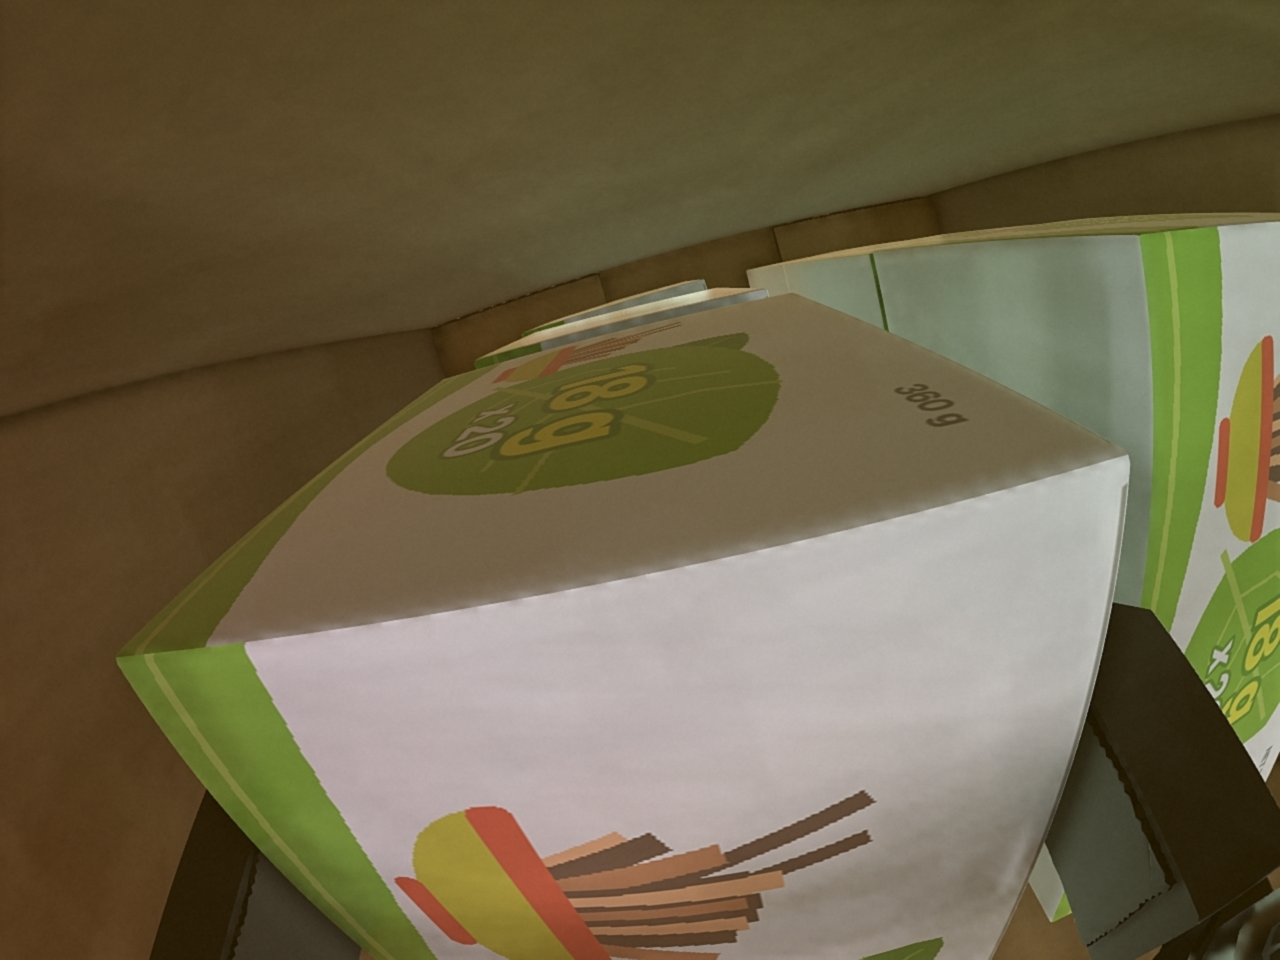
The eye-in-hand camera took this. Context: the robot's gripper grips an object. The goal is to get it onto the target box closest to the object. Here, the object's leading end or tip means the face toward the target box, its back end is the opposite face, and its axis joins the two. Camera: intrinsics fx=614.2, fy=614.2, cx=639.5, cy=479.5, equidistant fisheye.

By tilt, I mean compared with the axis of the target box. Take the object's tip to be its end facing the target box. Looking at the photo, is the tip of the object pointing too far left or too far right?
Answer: It's pointing too far right.

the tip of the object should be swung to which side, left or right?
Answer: left

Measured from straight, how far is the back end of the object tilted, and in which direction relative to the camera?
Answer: 4°, away from the camera

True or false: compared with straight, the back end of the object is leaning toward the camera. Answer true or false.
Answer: false

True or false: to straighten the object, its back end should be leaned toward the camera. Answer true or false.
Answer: true

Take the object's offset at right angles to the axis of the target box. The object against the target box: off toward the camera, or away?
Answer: away
